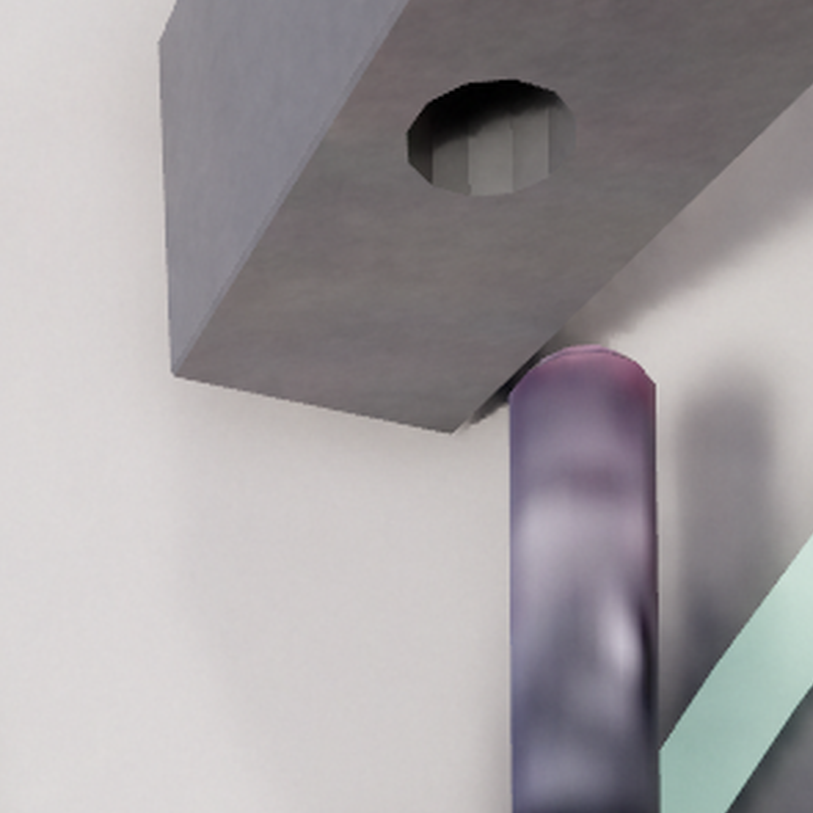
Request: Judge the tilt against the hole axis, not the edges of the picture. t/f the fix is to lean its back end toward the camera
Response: false

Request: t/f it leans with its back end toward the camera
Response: true

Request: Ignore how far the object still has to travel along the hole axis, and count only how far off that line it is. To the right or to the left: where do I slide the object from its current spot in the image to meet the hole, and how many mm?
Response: To the left, 6 mm
